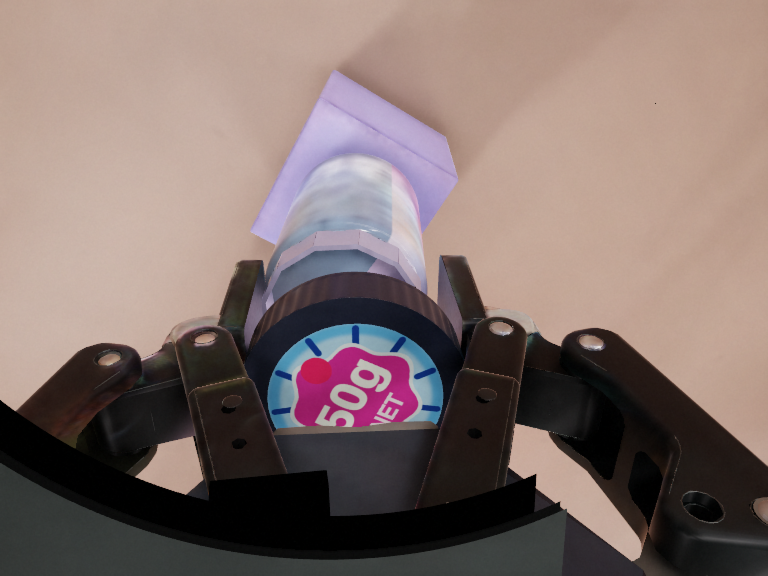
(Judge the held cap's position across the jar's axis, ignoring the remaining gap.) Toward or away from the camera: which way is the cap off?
Toward the camera
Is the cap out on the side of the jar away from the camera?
No
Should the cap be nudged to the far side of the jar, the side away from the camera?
Yes
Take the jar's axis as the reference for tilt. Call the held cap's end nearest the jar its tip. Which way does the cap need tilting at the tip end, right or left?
Right
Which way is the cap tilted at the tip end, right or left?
Left
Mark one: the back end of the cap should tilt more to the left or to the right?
left
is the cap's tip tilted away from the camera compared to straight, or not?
yes
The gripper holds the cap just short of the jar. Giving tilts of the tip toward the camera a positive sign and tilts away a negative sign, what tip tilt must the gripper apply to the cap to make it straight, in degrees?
+4°
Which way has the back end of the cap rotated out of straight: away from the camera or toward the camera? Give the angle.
Toward the camera, 4°
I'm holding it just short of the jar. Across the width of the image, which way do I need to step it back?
To the left.
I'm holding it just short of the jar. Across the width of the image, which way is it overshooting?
To the right.
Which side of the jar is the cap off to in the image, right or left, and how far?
Right, 5 mm
